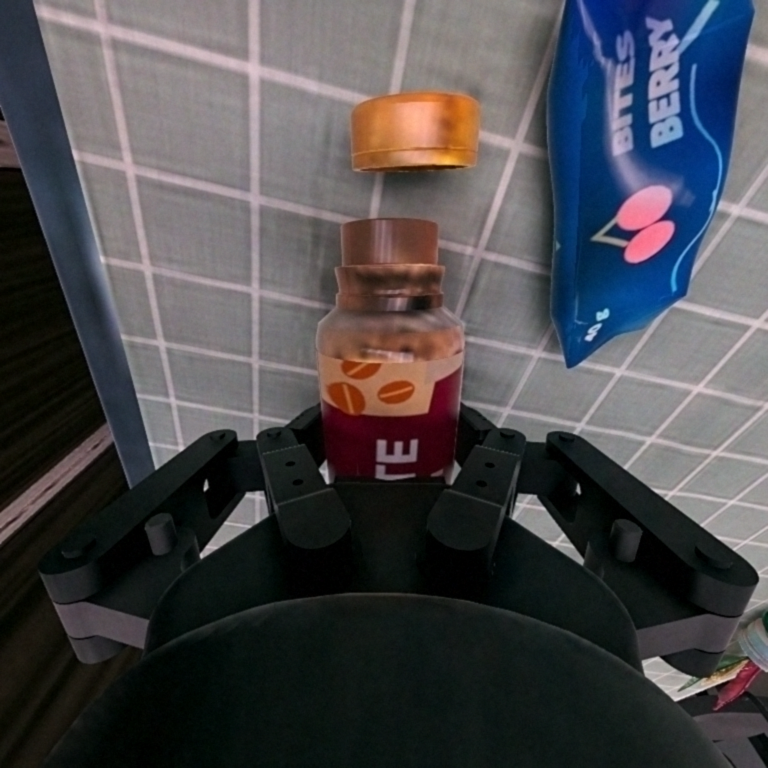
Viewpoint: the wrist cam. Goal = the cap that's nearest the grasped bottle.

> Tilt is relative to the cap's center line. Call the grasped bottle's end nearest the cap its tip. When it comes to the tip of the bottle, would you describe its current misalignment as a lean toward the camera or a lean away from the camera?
Away

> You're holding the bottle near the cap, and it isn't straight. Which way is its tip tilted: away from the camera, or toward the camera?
away

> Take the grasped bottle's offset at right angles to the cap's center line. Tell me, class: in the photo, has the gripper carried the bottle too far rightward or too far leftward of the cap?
It has carried it too far leftward.

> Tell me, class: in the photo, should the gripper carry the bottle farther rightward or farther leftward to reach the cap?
It should carry it farther rightward.

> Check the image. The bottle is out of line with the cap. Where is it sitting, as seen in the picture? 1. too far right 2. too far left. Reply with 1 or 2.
2
